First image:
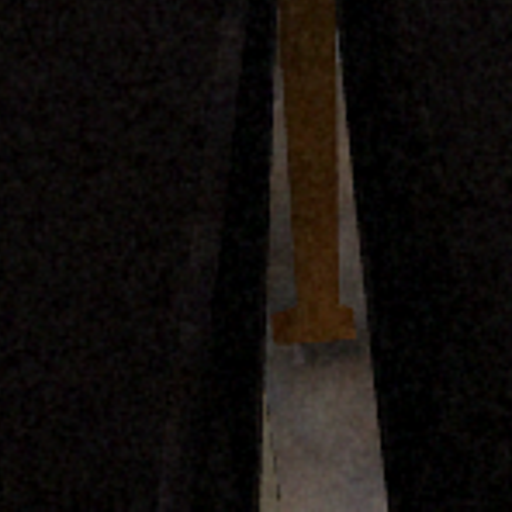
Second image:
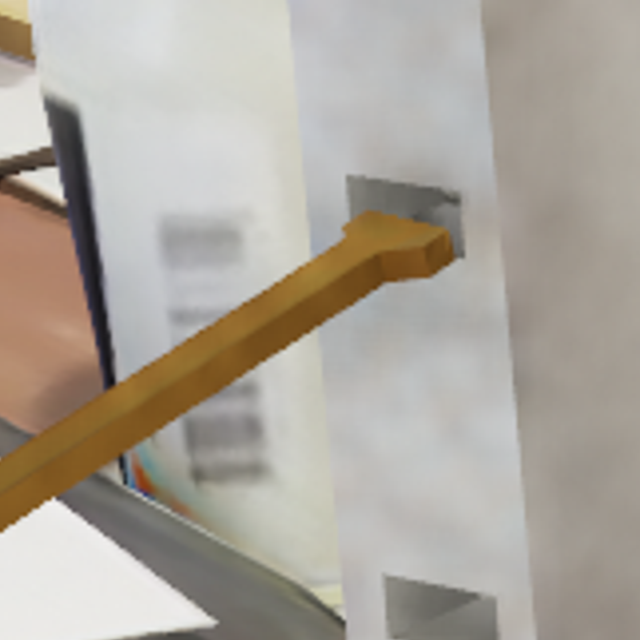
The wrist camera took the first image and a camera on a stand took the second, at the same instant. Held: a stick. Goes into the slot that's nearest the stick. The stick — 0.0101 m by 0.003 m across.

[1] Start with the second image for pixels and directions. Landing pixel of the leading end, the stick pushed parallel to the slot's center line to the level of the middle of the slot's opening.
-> (436, 224)
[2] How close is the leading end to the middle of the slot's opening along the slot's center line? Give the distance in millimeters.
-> 3.1 mm
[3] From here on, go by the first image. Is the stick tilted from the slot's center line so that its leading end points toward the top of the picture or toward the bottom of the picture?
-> Down
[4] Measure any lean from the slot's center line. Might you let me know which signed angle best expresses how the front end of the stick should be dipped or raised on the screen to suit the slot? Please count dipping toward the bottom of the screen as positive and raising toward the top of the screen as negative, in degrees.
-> -13°
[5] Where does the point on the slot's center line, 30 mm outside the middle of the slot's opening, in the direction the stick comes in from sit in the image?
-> (324, 286)
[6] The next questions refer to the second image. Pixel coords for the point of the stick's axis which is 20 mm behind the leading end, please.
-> (241, 344)
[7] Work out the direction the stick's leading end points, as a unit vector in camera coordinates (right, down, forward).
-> [0.74, -0.45, 0.51]
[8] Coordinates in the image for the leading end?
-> (412, 234)
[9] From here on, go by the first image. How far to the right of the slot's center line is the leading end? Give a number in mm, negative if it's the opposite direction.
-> -3.5
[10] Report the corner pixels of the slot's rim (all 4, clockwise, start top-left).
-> (289, 320), (394, 305), (401, 348), (295, 363)
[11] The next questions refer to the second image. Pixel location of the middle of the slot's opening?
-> (405, 216)
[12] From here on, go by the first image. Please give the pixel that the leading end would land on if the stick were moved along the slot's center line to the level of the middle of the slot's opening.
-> (316, 336)
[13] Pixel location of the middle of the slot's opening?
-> (345, 334)
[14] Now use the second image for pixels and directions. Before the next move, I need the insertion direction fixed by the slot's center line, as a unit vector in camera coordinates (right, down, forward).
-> [0.71, -0.25, 0.65]
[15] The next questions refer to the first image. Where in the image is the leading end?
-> (314, 331)
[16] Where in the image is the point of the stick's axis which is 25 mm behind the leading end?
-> (309, 244)
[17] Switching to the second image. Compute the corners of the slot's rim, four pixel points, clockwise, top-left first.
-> (344, 173), (460, 191), (466, 259), (350, 240)
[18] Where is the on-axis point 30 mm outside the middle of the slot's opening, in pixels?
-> (160, 311)
